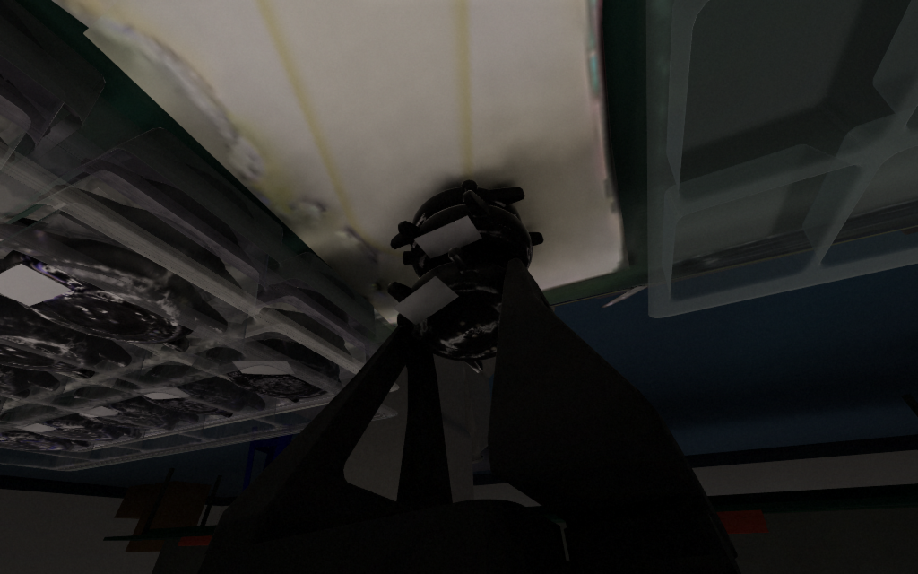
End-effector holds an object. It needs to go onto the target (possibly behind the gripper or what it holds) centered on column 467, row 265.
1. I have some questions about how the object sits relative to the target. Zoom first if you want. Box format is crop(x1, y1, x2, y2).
crop(370, 200, 570, 400)
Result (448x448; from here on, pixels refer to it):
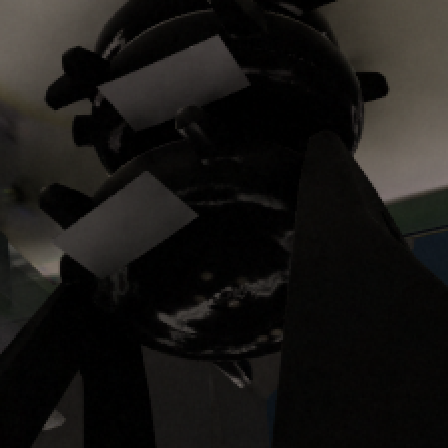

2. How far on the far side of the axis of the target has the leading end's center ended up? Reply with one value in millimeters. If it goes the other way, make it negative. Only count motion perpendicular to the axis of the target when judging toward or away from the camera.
12

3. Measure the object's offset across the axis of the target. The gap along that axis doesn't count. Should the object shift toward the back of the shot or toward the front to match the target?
Toward the front

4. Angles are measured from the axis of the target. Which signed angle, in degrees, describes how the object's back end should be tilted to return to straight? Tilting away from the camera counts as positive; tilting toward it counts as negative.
+12°

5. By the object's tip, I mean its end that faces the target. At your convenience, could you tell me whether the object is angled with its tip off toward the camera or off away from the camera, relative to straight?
Away

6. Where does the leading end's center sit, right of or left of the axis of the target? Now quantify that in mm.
1 mm left

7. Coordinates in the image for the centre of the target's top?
[218, 145]

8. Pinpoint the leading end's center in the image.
[219, 235]

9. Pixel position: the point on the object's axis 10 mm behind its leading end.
[220, 280]

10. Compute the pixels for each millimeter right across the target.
6.3

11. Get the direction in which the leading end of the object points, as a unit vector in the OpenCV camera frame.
[0.00, -0.66, 0.75]

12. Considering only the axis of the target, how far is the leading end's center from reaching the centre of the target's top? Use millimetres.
9 mm

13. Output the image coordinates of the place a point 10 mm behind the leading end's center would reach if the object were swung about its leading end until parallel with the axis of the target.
[221, 288]

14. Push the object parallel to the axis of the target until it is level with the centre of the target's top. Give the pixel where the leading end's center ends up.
[217, 192]
